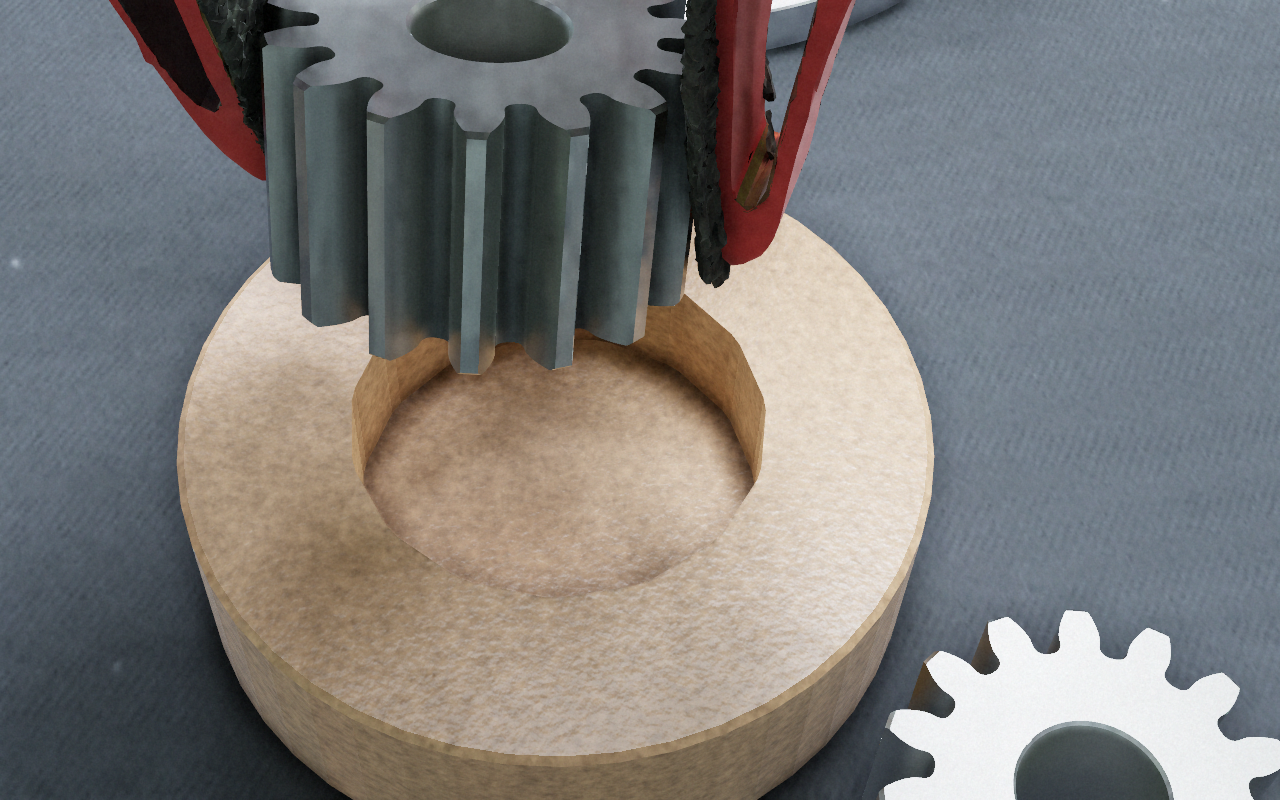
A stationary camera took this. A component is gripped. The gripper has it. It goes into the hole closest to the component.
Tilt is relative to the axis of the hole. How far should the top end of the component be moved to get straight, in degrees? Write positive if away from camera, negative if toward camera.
-16°
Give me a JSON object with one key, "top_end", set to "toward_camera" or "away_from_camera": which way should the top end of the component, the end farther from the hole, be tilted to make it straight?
{"top_end": "toward_camera"}
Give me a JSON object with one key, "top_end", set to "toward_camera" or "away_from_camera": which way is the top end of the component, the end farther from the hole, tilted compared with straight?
{"top_end": "away_from_camera"}
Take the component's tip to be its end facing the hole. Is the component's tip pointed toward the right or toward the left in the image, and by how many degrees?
Toward the left, 4°
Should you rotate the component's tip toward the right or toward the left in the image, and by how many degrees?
Toward the right, 4°
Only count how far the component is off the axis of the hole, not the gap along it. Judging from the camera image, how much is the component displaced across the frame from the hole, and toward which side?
7.8 mm toward the left
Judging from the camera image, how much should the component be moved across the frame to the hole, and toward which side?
7.8 mm toward the right
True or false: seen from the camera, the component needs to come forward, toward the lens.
True
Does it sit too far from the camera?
Yes.
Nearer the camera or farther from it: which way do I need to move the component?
Nearer the camera.
